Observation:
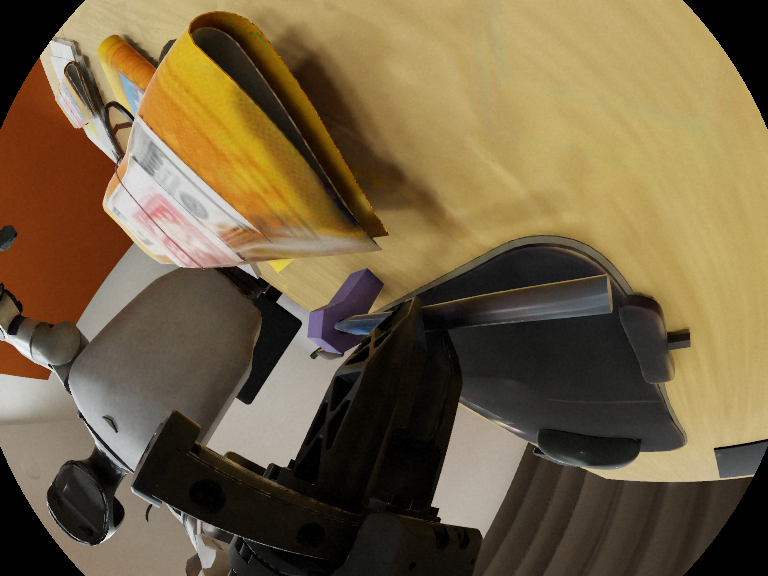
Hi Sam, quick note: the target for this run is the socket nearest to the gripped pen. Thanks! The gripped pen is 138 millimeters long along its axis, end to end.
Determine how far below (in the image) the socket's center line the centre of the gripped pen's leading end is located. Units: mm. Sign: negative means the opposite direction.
-0.4

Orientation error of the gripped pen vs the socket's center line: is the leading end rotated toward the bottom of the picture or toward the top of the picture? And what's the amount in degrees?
2.0 degrees down

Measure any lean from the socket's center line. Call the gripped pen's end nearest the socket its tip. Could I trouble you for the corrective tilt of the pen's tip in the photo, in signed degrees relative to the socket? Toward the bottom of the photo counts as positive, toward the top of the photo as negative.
-2.0°

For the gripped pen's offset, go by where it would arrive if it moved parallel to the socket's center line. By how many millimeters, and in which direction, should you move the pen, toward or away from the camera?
4.9 mm away from the camera

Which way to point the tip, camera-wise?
Away from the camera.

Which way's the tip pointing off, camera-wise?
Toward the camera.

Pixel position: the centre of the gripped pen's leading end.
(337, 326)

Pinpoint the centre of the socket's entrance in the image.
(343, 326)

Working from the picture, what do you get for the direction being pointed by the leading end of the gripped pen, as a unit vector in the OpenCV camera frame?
[-0.61, 0.16, 0.78]

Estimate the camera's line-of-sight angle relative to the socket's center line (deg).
27.4

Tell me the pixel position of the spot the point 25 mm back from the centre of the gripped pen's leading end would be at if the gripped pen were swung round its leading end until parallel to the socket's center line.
(359, 325)

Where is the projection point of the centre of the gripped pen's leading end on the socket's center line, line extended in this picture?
(344, 326)

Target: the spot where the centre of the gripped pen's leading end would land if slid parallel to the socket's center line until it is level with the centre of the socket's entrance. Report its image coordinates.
(336, 326)
